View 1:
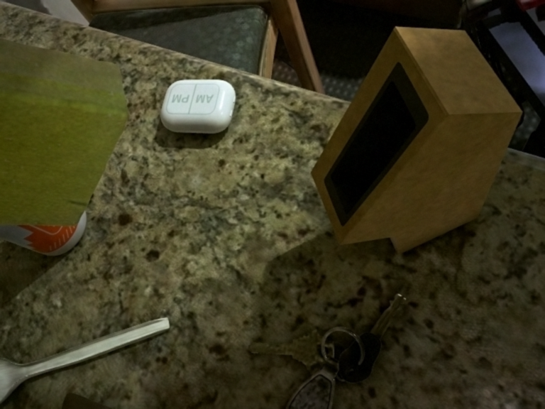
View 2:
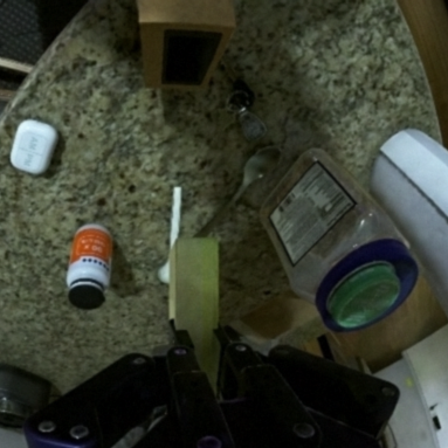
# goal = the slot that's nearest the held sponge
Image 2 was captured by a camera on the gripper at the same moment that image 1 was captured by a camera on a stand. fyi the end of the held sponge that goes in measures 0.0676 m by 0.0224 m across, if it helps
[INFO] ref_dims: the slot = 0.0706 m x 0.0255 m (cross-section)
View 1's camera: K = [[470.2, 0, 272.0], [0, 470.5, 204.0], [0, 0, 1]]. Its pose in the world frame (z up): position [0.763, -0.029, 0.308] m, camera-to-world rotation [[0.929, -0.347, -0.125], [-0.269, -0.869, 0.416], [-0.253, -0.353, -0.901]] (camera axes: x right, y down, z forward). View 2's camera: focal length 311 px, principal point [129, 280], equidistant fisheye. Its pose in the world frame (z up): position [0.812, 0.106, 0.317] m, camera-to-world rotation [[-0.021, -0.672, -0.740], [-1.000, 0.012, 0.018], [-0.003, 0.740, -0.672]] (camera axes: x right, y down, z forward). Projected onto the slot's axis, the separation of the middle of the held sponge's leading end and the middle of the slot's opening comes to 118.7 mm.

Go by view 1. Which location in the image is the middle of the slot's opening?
[367, 154]
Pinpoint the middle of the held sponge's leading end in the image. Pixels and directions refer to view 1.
[98, 154]
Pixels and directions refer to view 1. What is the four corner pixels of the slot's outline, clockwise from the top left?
[392, 79], [417, 125], [346, 216], [329, 176]
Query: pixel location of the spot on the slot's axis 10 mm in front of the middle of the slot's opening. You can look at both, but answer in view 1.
[349, 156]
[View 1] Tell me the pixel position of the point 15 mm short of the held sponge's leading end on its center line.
[53, 150]
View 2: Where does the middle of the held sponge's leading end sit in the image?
[189, 244]
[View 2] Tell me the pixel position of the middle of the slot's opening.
[186, 62]
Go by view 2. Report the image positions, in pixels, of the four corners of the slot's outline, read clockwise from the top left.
[169, 36], [216, 38], [199, 81], [165, 81]
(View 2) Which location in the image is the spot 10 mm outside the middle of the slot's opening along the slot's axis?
[187, 75]
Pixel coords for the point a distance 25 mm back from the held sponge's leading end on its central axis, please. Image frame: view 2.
[190, 286]
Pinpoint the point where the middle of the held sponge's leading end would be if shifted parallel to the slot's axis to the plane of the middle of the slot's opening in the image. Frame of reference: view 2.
[185, 56]
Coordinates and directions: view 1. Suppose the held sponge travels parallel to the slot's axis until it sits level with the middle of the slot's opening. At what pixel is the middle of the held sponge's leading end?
[374, 139]
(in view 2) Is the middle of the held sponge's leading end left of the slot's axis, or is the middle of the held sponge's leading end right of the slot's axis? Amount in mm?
0 mm
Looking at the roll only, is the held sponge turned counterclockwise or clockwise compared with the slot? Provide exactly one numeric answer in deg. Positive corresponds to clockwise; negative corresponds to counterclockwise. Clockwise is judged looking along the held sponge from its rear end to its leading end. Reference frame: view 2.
0
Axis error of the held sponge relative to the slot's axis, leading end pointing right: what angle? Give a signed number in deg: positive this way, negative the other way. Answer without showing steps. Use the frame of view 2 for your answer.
-3
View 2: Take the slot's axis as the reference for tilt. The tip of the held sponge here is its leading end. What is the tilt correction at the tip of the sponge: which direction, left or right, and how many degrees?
Right, 3°
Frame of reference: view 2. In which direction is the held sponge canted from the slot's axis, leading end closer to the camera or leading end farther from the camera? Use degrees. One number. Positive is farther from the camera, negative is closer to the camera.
16
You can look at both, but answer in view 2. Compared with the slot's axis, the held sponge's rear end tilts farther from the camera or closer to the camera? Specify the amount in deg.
16° closer
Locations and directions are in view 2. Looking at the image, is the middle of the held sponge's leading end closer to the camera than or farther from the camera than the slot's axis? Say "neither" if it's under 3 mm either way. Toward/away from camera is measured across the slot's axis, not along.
closer
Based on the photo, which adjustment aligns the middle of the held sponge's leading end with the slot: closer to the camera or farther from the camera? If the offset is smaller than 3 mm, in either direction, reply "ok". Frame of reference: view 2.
farther
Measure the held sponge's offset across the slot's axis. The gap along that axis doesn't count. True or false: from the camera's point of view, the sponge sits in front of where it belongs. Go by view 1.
True
